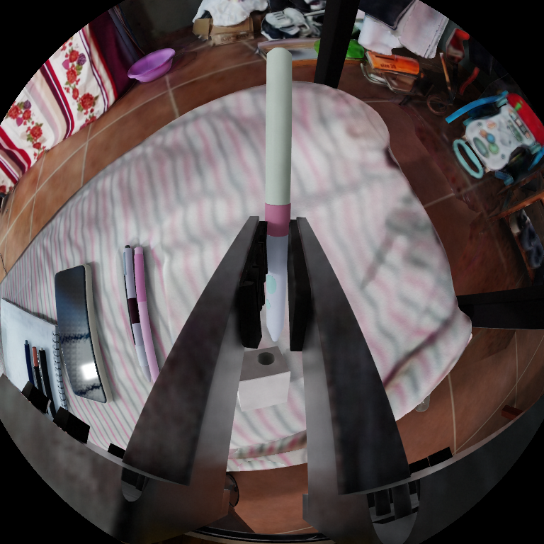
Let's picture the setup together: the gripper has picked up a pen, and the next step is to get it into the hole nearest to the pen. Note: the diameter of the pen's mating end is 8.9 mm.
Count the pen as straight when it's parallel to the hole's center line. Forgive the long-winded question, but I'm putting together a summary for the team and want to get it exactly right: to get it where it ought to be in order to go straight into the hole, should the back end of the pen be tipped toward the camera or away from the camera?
Away
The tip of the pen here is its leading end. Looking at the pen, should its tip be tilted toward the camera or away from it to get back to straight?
toward
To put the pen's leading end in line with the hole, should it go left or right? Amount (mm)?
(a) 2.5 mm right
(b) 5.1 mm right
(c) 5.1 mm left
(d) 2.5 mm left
c
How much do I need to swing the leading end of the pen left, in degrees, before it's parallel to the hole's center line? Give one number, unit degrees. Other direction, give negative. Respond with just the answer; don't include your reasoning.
1
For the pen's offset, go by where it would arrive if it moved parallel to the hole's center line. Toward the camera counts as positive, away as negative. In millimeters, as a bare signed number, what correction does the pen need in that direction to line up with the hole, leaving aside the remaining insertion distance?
-6.1
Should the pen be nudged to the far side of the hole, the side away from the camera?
Yes
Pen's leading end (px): (275, 339)
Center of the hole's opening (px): (266, 358)
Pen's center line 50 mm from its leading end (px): (276, 259)
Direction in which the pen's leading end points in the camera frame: [-0.01, 0.85, 0.53]
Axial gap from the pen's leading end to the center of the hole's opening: 21.9 mm
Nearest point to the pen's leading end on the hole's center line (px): (266, 332)
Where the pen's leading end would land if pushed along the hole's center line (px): (274, 365)
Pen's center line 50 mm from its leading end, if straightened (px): (277, 252)
